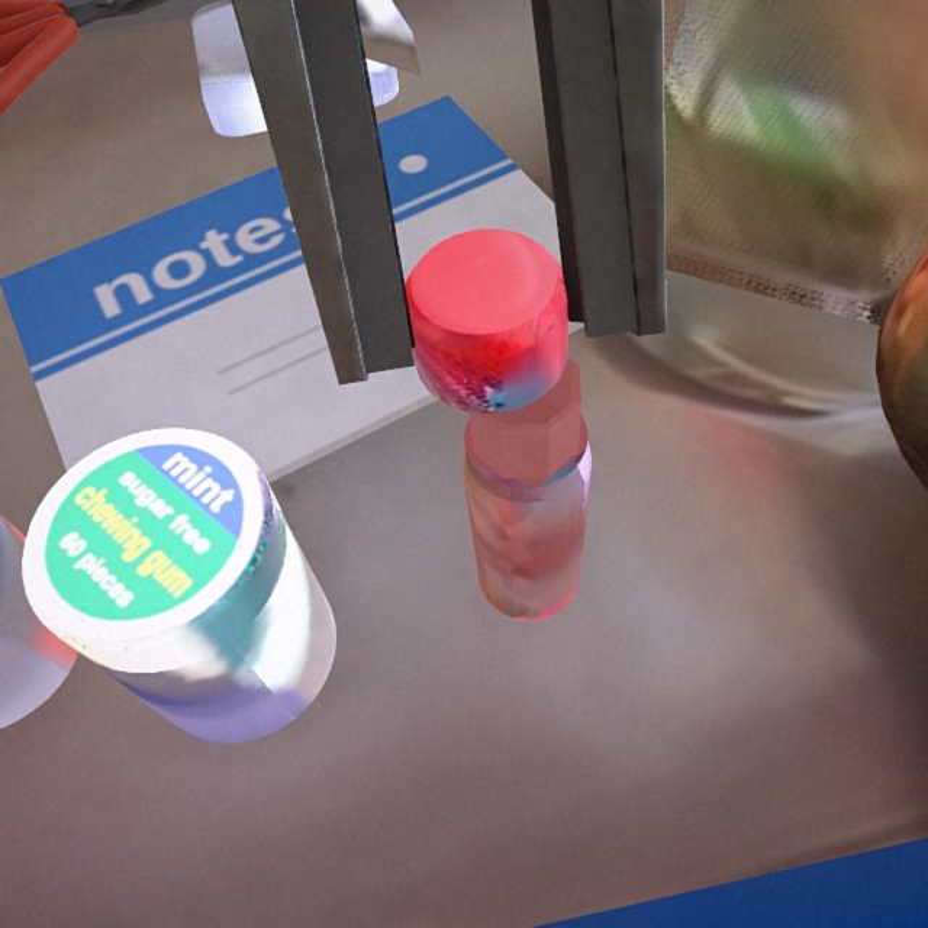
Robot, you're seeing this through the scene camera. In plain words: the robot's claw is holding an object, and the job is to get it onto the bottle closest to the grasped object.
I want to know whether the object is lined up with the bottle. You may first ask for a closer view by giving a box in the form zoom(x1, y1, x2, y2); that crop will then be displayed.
zoom(340, 190, 690, 540)
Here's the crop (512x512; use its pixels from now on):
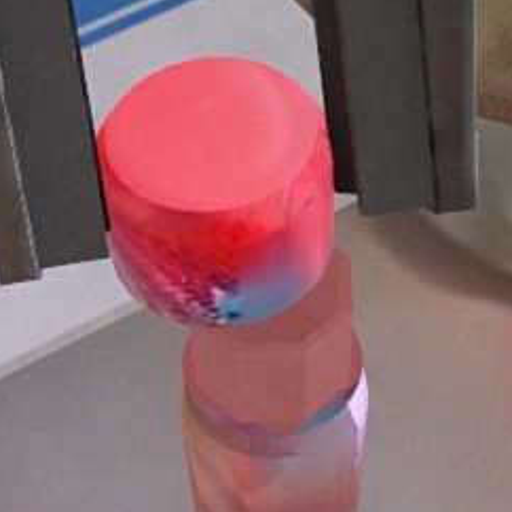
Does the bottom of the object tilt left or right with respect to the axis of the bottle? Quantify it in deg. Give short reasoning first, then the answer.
Bottom at (221, 239)
20 mm back along its center line: (210, 126)
If it were straight, that would be at (213, 127)
The difference has a component of 3.1 px left
At about 8.59 px/mm, that's 3.1 / 8.59 = 0.4 mm
Its top leans asin(0.4 / 20) = 1° that way, so its bottom points right
Answer: 1° right
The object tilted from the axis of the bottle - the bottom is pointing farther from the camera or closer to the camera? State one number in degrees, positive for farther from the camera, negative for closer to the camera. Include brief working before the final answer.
If it were straight, the object would be seen about 40° from end-on
It's seen about 41° from end-on
Its top leans 41 - 40 = 1° farther from the camera, so its bottom points closer to the camera
Answer: -1
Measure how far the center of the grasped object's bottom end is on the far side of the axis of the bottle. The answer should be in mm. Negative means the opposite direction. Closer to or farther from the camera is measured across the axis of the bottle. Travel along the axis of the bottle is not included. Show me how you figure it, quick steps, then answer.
Bottom at (221, 239), bottle at (269, 284)
Gap along the axis ≈ 8.8 mm
Pushed straight on, it lands at (225, 281)
Its miss has a component of 6.0 px farther from the camera
Scale that way ≈ 5.85 px/mm
Offset = 6.0 / 5.85 = 1.0 mm
Answer: +1.0
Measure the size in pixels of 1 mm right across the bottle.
7.4
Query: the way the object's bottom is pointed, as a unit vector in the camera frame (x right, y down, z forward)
[0.09, 0.54, 0.83]
